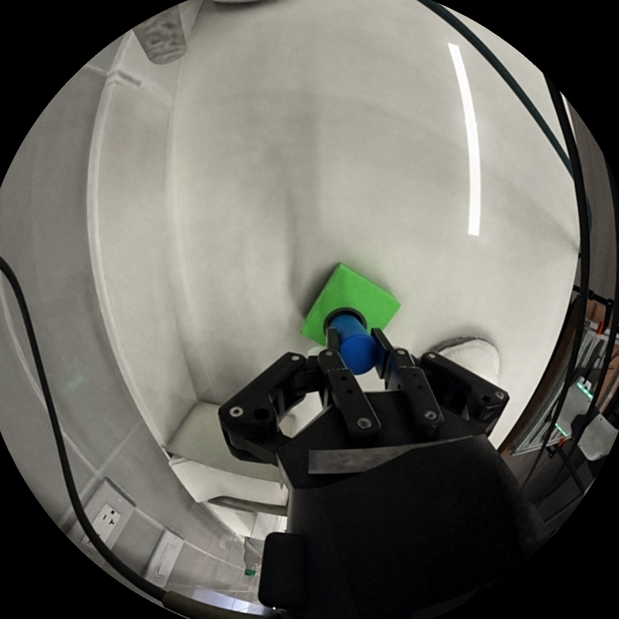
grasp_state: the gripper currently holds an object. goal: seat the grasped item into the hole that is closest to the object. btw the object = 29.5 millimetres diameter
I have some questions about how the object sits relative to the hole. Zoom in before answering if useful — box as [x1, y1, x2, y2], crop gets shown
[280, 290, 390, 400]
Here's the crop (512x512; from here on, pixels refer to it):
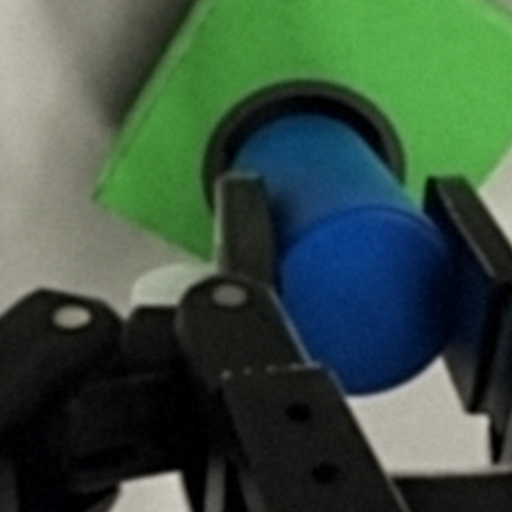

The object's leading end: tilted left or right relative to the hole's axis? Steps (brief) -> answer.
Leading end at [303, 187]
50 mm back along its center line: [351, 279]
If it were straight, that would be at [309, 328]
The difference has a component of 43.3 px right
At about 6.56 px/mm, that's 43.3 / 6.56 = 6.6 mm
Its rear end leans asin(6.6 / 50) = 8° that way, so its leading end points left
So: left

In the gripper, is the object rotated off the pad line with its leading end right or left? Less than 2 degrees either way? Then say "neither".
neither

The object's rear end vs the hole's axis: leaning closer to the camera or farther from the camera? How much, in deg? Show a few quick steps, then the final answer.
If it were straight, the object would be seen about 26° from end-on
It's seen about 18° from end-on
Its rear end leans 26 - 18 = 8° closer to the camera, so its leading end points farther from the camera
So: closer, 8 degrees

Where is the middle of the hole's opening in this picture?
[304, 176]

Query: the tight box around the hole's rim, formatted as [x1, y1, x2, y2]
[216, 93, 390, 252]

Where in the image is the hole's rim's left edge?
[216, 181]

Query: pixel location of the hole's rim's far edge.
[308, 252]

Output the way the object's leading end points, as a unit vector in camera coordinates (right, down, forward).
[0.00, -0.19, 0.98]

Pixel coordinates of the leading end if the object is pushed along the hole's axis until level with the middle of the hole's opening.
[302, 176]
